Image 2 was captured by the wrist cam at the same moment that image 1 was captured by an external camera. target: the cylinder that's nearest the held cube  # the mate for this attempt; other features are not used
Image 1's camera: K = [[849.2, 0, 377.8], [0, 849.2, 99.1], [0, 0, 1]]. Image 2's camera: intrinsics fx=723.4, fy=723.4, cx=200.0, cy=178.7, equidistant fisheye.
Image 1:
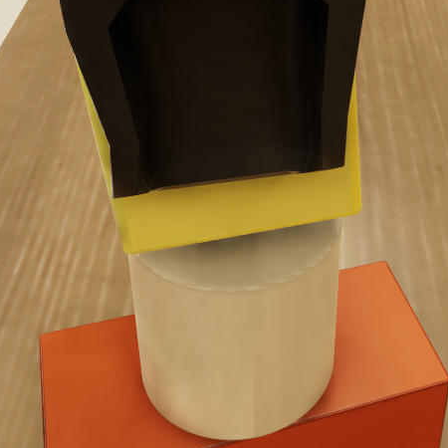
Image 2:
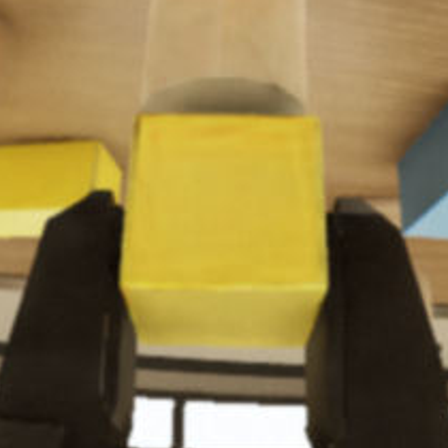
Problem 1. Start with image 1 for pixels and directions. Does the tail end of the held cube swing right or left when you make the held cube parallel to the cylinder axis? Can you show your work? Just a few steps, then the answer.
Leading end at [235, 166]
10 mm back along its center line: [226, 105]
If it were straight, that would be at [233, 104]
The difference has a component of 7.7 px left
At about 7.85 px/mm, that's 7.7 / 7.85 = 1.0 mm
Its tail end leans asin(1.0 / 10) = 6° that way, so its leading end points right
Final answer: right
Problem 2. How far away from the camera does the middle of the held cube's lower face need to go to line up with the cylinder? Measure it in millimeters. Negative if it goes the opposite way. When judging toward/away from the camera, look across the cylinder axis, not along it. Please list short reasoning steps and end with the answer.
Image 1: leading end at [235, 166], cylinder at [235, 213]
Image 2: leading end at [226, 160], cylinder at [224, 121]
Let g be the gap along the axis, d the offset away from image 1's camera, and s the offset to the right in image 1
s ≈ 0.1 mm
In image 1 it looks 6.2 mm out along the axis: 0.77 g + 0.64 d = 6.2
In image 2 it looks 0.7 mm across the axis (right is positive): 1.0 d - 0.07 s = 0.7
Solving: g = 7.5 mm, d = 0.7 mm
Final answer: -0.7
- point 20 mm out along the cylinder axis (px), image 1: [232, 91]
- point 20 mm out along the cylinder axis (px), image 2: [220, 227]
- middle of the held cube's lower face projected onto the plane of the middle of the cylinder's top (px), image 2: [227, 121]
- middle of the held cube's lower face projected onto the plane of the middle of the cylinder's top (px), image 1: [236, 210]
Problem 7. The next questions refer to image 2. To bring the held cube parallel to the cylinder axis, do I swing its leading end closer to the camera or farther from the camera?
closer
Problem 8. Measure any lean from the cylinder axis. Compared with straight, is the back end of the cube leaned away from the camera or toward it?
Toward the camera
